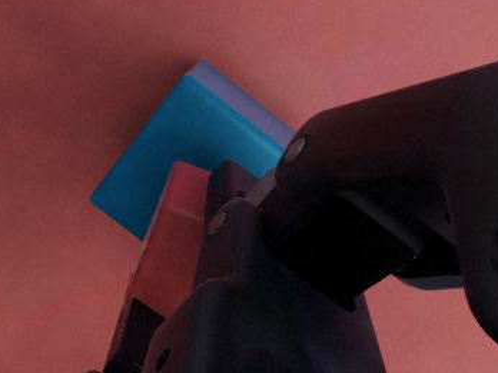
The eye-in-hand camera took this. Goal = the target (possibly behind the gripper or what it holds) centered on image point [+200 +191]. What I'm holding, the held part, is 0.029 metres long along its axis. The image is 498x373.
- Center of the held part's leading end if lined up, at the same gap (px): (196, 203)

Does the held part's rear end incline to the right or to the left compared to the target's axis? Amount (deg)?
5° right

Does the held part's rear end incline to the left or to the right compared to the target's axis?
Right

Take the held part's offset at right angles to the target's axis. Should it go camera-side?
Yes.

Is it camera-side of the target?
No.

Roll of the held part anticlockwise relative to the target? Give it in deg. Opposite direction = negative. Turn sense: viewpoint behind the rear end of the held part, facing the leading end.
17

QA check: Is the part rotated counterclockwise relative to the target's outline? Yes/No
Yes
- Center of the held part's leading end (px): (206, 222)
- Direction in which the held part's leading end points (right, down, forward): [-0.01, -0.19, 0.98]
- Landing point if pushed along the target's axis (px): (209, 208)
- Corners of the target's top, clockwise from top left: (184, 73), (320, 180), (215, 299), (85, 201)
